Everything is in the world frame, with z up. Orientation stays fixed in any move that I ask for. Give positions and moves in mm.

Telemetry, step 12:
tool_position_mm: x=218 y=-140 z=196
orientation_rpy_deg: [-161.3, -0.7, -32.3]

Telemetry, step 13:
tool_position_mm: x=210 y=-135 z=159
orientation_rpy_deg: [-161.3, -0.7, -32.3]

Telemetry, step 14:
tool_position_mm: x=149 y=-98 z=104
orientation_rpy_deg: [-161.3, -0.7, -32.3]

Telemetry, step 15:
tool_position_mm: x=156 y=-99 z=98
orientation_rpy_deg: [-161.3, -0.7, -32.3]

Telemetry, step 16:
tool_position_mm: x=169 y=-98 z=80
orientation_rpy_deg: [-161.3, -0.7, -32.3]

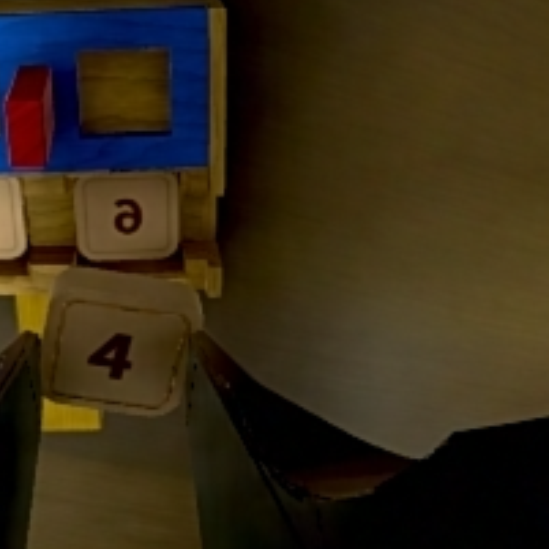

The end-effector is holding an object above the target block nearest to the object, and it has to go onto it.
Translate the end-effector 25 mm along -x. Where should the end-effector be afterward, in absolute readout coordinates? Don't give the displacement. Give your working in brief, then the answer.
Now at x=169 y=-98 z=80
Move by x=-25 y=0 z=0
x: 169 - 25 = 144
y: -98 + 0 = -98
z: 80 + 0 = 80
Final answer: x=144 y=-98 z=80
